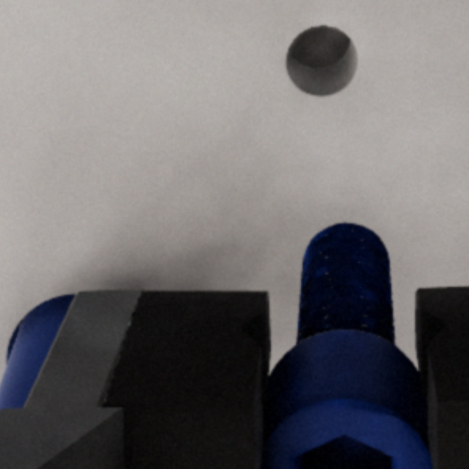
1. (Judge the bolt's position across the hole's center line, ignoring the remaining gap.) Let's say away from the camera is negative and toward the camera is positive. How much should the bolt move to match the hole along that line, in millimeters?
+6.3 mm
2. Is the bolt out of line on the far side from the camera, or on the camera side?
On the far side from the camera, 6.3 mm.
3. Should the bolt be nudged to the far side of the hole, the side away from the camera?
No
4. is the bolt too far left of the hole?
yes
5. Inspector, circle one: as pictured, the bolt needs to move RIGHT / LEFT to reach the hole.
Right
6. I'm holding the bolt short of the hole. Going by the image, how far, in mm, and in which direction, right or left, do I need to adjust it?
1.0 mm, right
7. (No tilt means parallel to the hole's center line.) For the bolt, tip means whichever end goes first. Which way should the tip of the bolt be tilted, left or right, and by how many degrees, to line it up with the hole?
Left, 5 degrees
